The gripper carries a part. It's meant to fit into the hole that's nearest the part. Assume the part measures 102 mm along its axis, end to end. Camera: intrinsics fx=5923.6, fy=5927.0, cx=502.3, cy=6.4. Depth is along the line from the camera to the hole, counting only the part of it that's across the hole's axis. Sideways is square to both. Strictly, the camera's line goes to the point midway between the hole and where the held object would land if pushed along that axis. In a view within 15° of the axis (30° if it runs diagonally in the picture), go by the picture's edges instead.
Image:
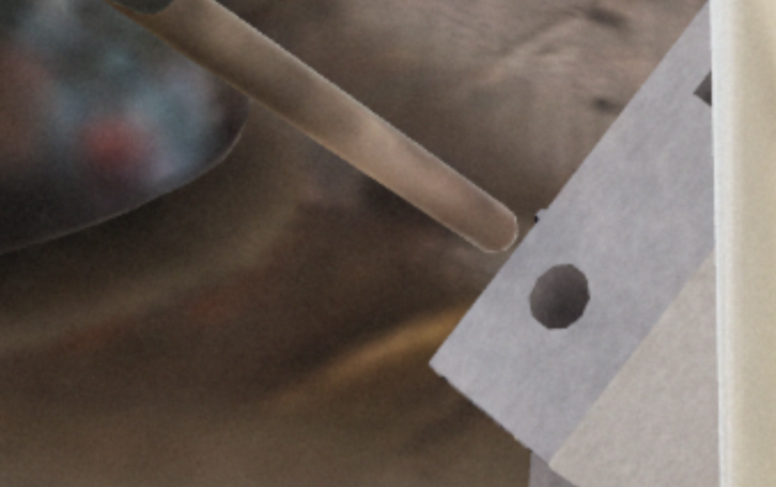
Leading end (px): (506,236)
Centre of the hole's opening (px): (559,297)
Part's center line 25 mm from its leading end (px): (371,146)
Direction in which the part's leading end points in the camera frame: [0.52, 0.37, 0.77]
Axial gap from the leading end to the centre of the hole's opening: 12.2 mm
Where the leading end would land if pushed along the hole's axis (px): (566,280)

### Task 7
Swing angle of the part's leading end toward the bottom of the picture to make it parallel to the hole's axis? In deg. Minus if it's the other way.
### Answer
1
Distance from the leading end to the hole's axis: 1.9 mm
